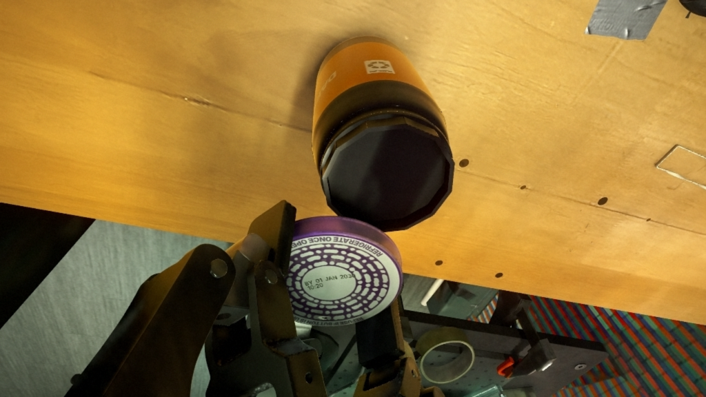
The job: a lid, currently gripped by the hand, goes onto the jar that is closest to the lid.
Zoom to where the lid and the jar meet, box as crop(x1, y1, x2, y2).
crop(150, 57, 490, 397)
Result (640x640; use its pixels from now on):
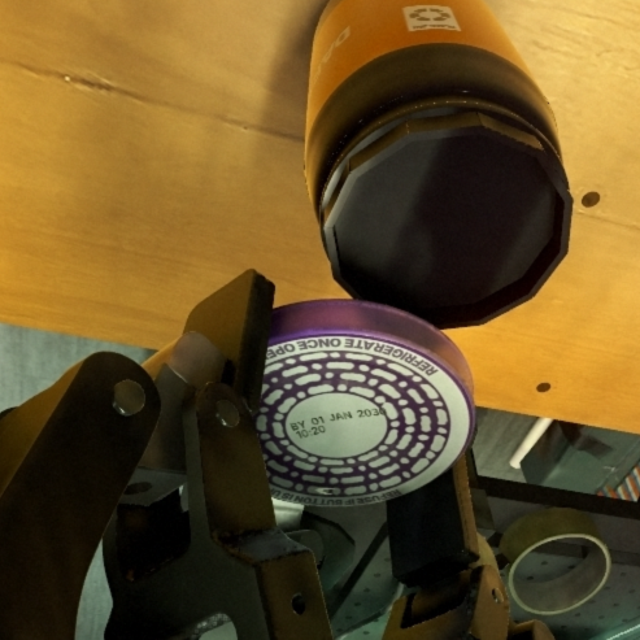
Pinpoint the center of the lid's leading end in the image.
(336, 399)
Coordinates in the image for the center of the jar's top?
(449, 240)
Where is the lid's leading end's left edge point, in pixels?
(201, 411)
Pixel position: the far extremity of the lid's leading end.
(352, 477)
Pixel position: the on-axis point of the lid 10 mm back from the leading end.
(336, 433)
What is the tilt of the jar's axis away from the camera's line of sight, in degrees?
37°
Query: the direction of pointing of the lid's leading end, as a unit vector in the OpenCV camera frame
[-0.04, -0.62, 0.78]
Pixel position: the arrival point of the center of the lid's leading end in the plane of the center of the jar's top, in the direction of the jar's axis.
(336, 345)
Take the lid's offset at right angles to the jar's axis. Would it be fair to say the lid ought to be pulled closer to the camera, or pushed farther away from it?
pulled
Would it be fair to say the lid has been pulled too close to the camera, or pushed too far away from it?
pushed
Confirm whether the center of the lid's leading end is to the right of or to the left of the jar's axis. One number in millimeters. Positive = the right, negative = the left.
-31
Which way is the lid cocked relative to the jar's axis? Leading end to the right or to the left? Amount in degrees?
Right, 1°
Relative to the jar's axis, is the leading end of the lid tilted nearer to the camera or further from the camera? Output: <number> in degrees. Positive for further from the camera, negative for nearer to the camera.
-1
